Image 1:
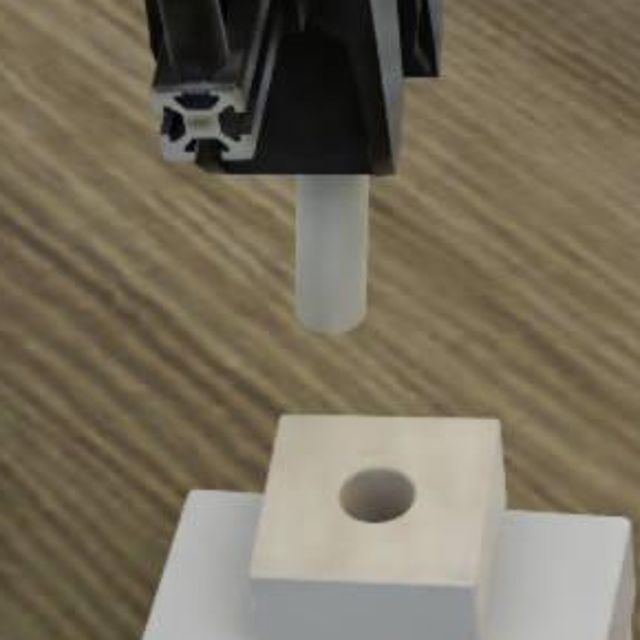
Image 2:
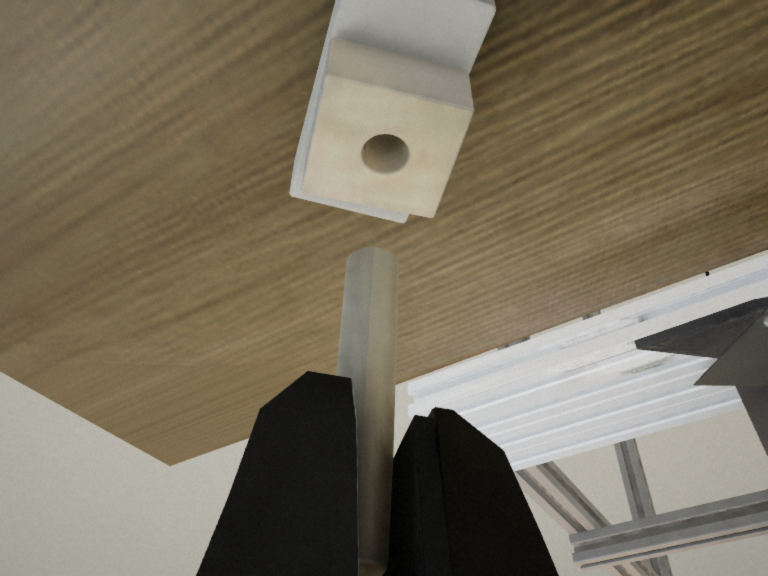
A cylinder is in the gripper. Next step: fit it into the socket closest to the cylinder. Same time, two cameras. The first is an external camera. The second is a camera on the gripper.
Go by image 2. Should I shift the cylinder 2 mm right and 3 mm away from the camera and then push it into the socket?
Not yet. Tilt the cylinder's rear end 5° towards the camera, pivoting on its leading end. Then make that move, and slide it straight in.
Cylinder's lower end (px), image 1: [330, 309]
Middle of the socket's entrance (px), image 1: [377, 494]
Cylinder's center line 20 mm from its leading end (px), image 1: [332, 191]
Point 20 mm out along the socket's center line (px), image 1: [365, 381]
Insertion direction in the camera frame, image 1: [0.09, 0.71, 0.69]
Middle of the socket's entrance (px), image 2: [385, 155]
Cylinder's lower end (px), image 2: [372, 263]
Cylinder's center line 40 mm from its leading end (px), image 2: [358, 498]
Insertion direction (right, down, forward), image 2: [0.01, -0.73, 0.68]
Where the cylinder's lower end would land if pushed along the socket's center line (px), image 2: [376, 140]
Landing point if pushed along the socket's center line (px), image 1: [351, 508]

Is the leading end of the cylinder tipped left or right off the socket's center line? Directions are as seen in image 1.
Left

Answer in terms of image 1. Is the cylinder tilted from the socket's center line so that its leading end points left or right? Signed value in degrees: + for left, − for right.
5

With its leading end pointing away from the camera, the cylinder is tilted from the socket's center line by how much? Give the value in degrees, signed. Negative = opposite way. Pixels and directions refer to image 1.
1
